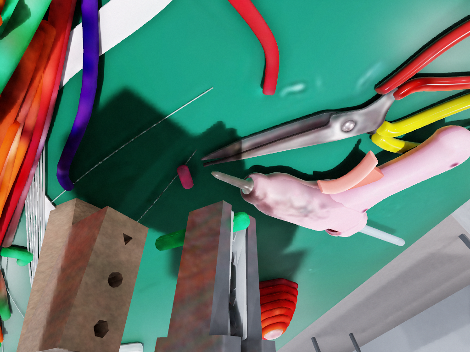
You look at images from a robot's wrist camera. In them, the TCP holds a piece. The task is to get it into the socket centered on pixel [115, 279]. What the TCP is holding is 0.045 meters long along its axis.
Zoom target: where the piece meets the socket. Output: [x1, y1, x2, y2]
[100, 190, 240, 330]
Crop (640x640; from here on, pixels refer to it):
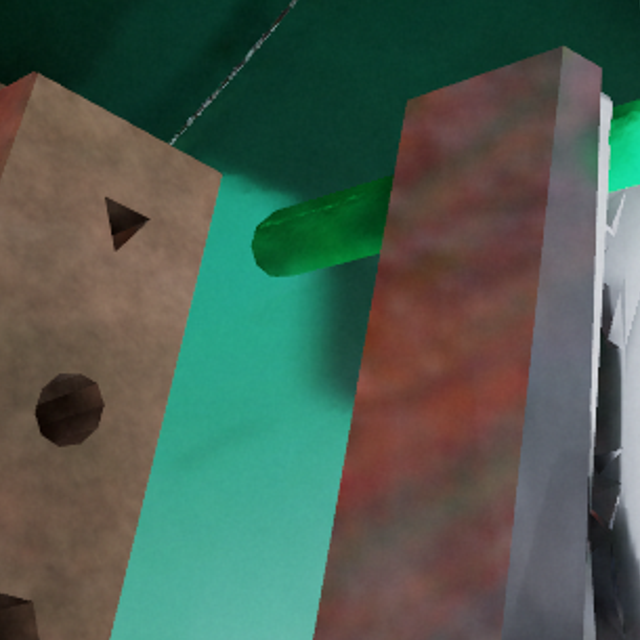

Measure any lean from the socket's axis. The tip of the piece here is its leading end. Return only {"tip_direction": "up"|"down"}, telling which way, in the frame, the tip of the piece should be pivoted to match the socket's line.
{"tip_direction": "down"}

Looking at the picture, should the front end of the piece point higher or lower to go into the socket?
lower

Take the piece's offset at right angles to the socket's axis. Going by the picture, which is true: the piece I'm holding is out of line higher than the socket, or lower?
higher

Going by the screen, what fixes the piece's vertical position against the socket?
Bring it lower

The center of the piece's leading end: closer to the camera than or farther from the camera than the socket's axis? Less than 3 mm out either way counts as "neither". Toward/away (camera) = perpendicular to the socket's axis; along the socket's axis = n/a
Farther

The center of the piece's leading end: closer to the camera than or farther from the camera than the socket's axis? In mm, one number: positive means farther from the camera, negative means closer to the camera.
5.2

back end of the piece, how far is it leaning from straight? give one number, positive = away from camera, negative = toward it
-3°

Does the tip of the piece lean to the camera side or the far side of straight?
It leans to the far side, by 3°.

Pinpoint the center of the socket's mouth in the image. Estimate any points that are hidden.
(70, 408)

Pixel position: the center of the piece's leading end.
(271, 247)

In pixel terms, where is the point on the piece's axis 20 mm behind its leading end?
(427, 202)

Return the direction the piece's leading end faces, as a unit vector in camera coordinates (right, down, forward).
[-0.79, 0.31, 0.54]

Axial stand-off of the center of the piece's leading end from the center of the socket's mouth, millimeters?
26.5 mm

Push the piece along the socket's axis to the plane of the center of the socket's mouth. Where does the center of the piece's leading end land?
(92, 317)

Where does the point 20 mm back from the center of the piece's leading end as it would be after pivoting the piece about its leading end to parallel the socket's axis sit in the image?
(432, 184)

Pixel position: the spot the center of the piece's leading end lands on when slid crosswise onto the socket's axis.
(255, 344)

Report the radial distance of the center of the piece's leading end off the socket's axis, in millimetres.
9.2
